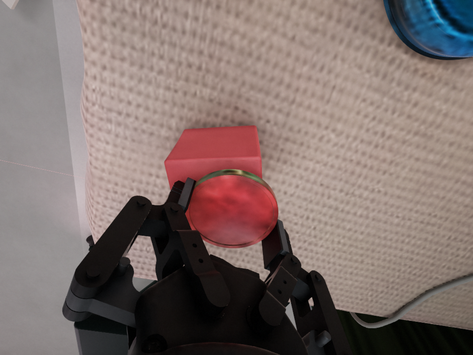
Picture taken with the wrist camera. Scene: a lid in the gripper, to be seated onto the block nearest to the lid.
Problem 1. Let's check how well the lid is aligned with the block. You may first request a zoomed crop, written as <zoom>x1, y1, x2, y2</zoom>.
<zoom>100, 70, 310, 280</zoom>
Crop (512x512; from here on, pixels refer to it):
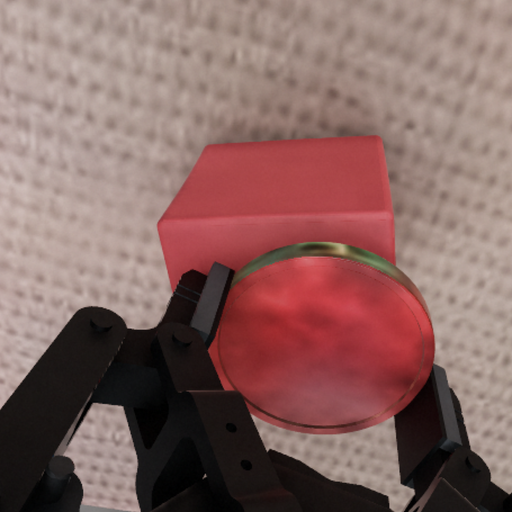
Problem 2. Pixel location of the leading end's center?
(321, 337)
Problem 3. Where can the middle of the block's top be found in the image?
(286, 318)
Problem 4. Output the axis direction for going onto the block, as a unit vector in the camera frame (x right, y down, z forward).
[0.01, -0.50, 0.87]
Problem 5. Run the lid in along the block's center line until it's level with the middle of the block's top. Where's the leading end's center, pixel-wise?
(322, 333)
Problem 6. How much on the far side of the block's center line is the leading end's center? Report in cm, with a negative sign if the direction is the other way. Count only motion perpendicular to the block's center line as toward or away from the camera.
0.46
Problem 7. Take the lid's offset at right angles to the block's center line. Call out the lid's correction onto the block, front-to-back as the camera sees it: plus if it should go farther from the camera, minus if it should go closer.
-4.6 mm
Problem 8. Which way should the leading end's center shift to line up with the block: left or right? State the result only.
Left
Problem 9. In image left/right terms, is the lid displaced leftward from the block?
No
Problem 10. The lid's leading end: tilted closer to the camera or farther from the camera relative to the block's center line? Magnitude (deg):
Closer, 1°
